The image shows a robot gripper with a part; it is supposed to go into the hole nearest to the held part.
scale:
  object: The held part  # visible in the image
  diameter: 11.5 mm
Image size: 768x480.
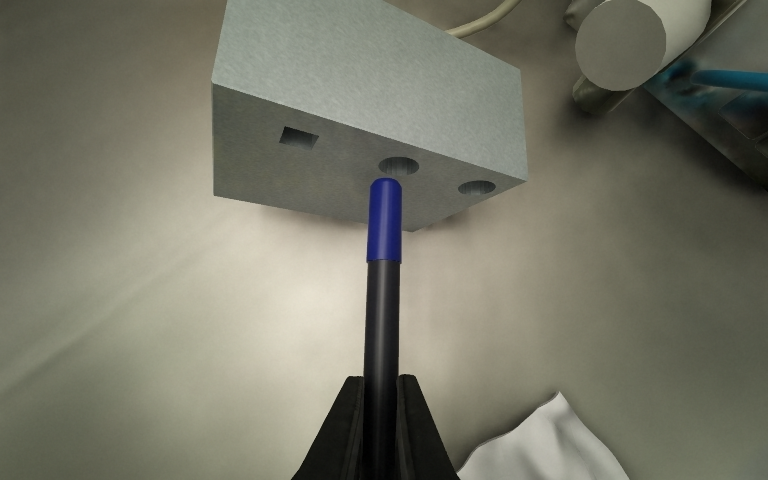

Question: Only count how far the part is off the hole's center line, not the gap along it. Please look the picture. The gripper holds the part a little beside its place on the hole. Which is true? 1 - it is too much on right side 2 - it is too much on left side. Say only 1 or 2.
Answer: 2

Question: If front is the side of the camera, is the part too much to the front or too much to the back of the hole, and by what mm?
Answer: Too much to the front, 5.3 mm.

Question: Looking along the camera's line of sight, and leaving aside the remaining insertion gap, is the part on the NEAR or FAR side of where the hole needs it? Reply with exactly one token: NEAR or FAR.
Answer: NEAR

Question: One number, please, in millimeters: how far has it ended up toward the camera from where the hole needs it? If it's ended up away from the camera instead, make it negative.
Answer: +5.3 mm
